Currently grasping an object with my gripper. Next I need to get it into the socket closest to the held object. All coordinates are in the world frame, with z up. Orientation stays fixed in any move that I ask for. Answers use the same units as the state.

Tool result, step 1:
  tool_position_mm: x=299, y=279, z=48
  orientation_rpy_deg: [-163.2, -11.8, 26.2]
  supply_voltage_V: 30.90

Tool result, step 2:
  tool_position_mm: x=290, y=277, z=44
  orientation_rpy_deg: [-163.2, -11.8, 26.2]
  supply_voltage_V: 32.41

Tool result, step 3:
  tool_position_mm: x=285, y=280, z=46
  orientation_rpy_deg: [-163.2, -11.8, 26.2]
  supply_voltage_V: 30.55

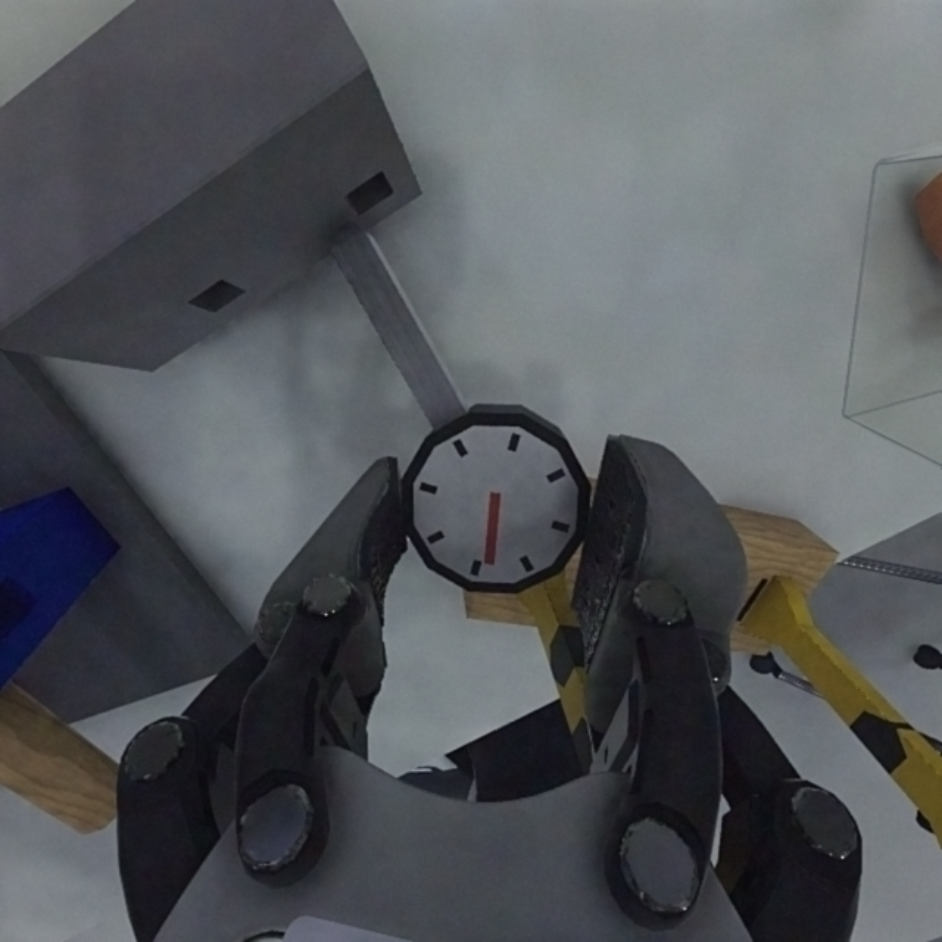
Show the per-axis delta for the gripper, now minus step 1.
x=-14, y=1, z=-2
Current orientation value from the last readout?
[-163.2, -11.8, 26.2]
